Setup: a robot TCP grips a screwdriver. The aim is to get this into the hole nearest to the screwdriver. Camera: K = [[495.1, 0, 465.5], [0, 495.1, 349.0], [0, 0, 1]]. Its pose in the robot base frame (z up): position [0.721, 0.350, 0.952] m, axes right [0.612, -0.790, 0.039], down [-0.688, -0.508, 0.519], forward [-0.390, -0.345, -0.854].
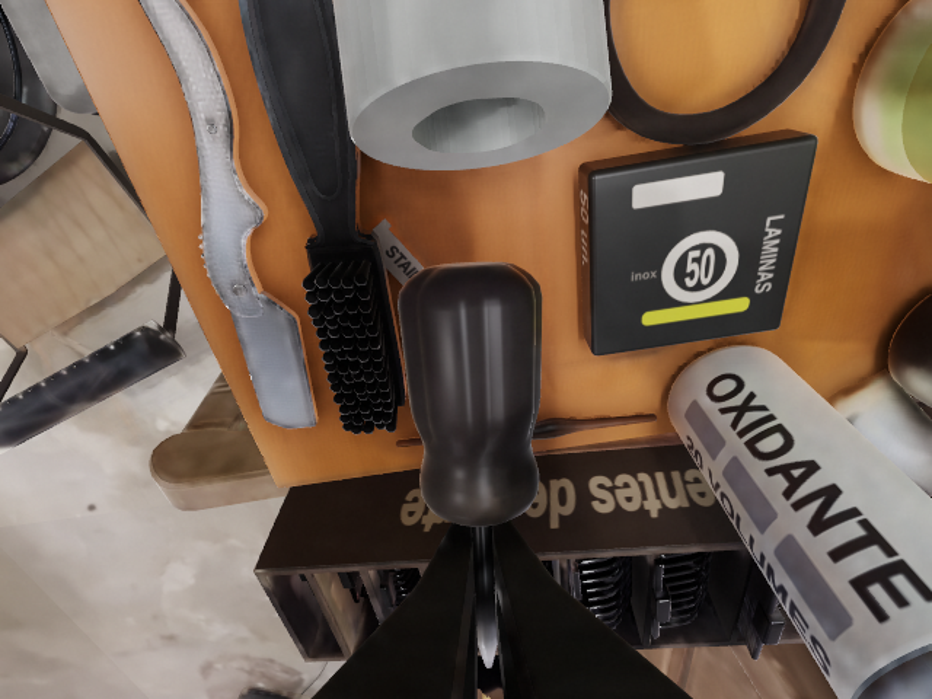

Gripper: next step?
Swing the screwdriver's back end 4 deg right and 10 deg towards the camera, pivoting on its leading end. Shift the screwdriver 4.9 mm right and 11.2 mm away from the camera. Then slide it straight in.
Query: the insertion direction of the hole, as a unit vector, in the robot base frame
[0.63, 0.61, -0.48]
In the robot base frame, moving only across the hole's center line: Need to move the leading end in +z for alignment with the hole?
No
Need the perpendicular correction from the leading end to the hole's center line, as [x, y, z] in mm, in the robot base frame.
[-0.2, -7.4, -9.7]
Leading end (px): [468, 264]
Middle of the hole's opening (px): [479, 129]
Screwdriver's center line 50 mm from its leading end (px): [481, 520]
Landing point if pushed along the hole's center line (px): [450, 107]
